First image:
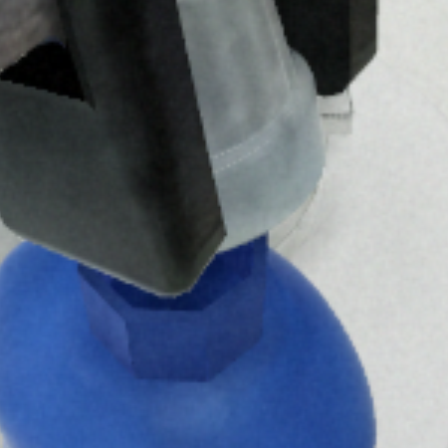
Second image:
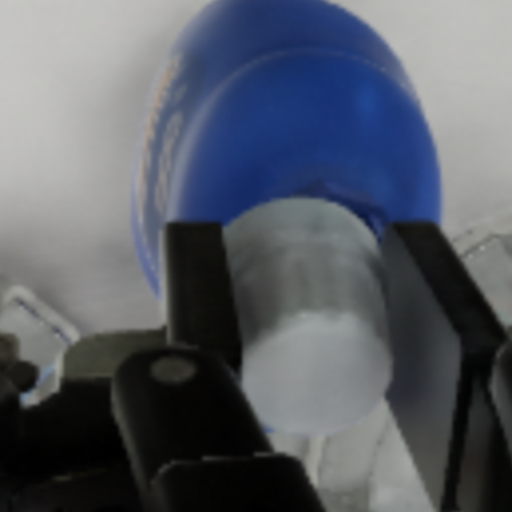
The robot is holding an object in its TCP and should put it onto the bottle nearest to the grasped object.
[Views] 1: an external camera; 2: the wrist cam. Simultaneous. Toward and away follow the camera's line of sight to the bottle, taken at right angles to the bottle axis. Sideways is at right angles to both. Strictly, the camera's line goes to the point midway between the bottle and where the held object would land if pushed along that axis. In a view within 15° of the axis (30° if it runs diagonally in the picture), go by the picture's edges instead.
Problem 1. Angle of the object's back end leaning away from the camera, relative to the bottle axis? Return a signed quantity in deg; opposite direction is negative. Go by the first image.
9

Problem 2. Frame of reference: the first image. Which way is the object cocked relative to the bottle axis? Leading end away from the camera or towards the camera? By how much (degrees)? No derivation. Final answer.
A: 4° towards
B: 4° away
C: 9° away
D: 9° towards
D

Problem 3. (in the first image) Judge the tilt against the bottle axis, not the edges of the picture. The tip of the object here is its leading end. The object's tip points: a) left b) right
b

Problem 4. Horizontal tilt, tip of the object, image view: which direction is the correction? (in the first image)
Left

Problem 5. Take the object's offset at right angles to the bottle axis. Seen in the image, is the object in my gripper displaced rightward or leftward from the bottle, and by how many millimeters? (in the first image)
Rightward, 2.9 mm

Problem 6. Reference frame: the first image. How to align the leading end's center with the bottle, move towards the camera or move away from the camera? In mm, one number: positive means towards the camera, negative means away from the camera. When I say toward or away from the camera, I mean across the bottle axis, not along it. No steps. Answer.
5.9
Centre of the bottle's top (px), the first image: (175, 242)
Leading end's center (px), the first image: (204, 172)
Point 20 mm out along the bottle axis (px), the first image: (172, 88)
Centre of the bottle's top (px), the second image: (336, 264)
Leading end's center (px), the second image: (291, 276)
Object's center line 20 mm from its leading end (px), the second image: (312, 361)
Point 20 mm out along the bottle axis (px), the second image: (361, 302)
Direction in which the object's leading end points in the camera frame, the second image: [0.01, -0.41, 0.91]
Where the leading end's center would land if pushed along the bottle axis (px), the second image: (288, 270)
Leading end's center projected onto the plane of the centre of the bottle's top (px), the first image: (203, 196)
